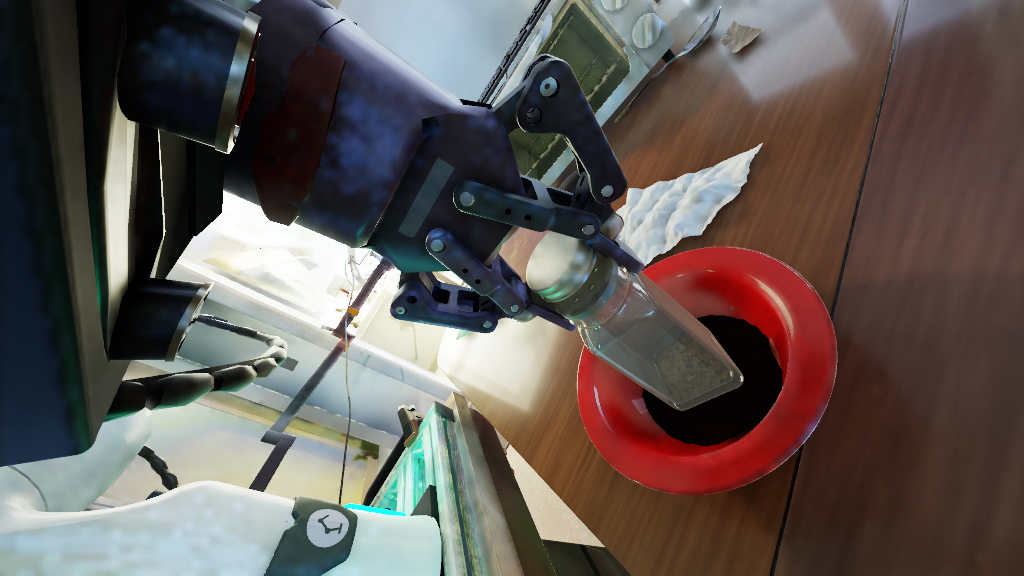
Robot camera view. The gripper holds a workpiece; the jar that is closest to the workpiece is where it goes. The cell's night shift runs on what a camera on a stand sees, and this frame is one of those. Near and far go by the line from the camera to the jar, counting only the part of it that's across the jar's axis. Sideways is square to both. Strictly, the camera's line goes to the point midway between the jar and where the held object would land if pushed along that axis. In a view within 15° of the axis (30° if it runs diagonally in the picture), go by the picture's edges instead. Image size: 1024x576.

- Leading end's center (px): [565, 267]
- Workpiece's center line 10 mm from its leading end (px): [552, 259]
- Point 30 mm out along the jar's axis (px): [536, 251]
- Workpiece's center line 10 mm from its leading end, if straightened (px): [552, 257]
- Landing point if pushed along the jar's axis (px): [571, 271]

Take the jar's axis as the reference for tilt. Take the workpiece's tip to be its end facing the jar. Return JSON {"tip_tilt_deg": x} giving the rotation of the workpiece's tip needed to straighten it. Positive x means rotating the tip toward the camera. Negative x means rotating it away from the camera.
{"tip_tilt_deg": 5}

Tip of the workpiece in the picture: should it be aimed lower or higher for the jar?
lower

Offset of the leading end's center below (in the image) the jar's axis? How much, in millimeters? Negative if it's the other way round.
-2

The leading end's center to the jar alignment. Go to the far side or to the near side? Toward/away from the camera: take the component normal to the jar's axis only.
Near side

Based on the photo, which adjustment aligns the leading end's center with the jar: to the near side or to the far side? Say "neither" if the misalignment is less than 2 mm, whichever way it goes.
Near side
